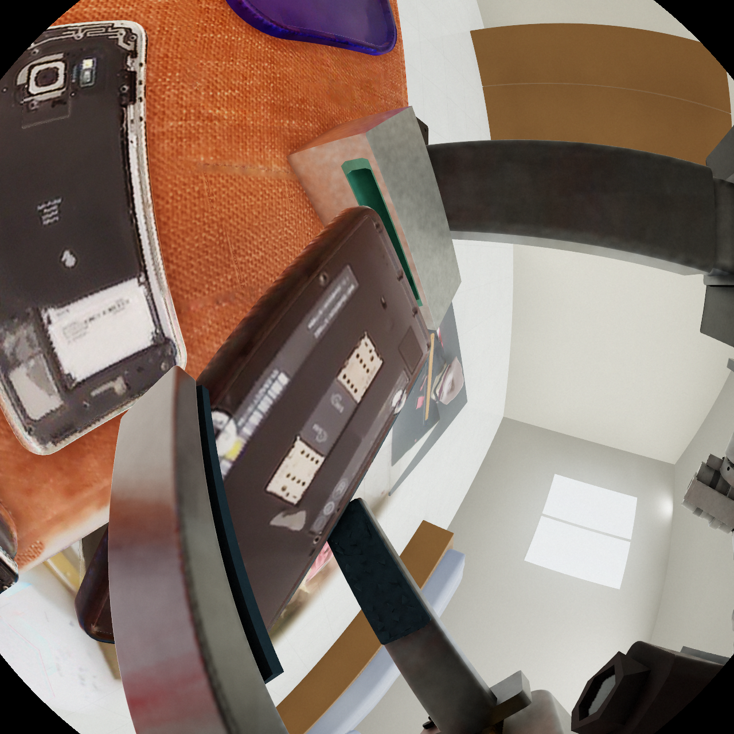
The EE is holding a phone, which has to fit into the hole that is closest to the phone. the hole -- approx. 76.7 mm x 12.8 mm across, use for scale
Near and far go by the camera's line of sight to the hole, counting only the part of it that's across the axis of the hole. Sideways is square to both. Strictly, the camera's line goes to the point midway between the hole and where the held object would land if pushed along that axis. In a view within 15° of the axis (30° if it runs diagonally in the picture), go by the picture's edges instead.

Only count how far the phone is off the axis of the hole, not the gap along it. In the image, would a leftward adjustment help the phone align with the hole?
Yes
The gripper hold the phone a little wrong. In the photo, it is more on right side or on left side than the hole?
Right side
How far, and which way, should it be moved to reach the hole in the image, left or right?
14.4 mm left
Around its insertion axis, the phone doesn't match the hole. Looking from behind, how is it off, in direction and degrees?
Counter-clockwise by 2°
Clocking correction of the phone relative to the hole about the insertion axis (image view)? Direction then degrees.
CW 2 deg
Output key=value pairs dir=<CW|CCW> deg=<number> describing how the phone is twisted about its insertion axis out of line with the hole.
dir=CCW deg=2
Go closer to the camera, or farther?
Farther.
